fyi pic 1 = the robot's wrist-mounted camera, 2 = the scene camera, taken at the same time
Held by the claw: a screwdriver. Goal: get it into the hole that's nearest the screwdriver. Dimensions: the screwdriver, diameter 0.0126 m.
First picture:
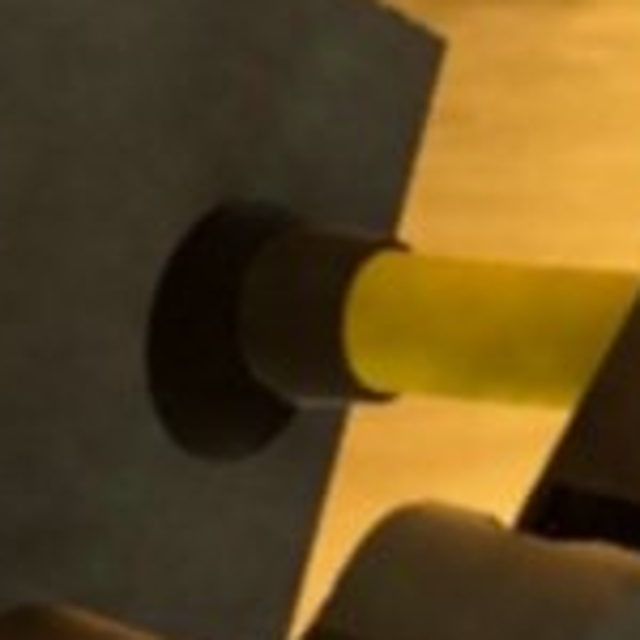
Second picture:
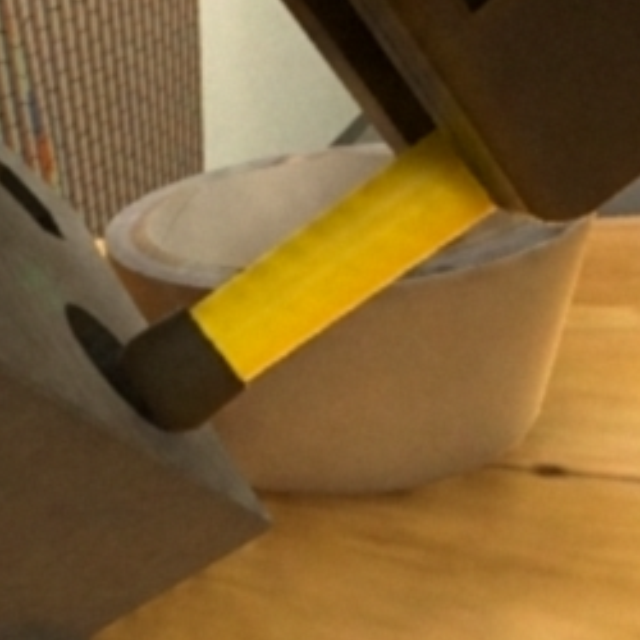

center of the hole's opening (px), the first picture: [240, 329]
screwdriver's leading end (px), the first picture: [289, 312]
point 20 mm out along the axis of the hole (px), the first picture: [469, 378]
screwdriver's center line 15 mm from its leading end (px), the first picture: [459, 327]
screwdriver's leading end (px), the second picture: [148, 395]
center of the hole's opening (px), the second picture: [119, 366]
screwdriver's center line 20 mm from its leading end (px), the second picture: [311, 278]
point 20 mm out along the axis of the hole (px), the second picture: [273, 242]
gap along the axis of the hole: 1 mm
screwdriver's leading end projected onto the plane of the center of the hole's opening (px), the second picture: [144, 398]
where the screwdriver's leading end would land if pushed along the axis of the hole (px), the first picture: [283, 311]

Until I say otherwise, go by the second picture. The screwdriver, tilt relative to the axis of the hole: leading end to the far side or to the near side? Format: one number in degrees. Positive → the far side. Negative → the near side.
-4.5

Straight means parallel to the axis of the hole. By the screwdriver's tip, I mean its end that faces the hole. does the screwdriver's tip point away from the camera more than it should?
no

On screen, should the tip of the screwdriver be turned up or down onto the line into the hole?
down

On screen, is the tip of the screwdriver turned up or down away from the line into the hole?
up

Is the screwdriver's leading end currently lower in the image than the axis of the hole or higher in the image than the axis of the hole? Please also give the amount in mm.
lower, 5 mm
